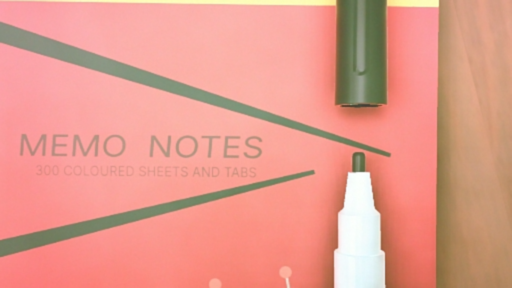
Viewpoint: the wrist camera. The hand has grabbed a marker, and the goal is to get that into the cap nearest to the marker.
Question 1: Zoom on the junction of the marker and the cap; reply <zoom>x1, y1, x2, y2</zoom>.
<zoom>270, 30, 460, 220</zoom>
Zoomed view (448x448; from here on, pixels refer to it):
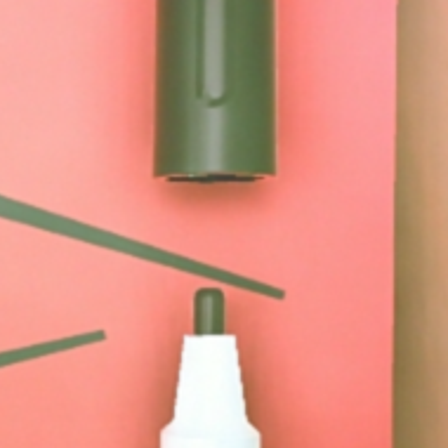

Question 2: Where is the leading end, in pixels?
(209, 287)

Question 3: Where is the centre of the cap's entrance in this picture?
(214, 178)

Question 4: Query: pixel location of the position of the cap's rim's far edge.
(214, 182)

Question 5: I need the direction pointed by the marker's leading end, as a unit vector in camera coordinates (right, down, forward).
[0.00, -1.00, 0.01]

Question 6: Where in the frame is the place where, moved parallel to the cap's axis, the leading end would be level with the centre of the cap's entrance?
(209, 180)

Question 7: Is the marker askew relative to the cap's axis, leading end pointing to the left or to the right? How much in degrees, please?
left, 0.5°

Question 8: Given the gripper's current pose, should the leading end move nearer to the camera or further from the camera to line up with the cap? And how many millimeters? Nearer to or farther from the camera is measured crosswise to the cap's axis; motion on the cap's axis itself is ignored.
Can't tell exactly from this view: somewhere between 11 mm nearer and 4 mm further. A closer look or another angle would help.

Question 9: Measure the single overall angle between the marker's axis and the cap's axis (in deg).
0.7°
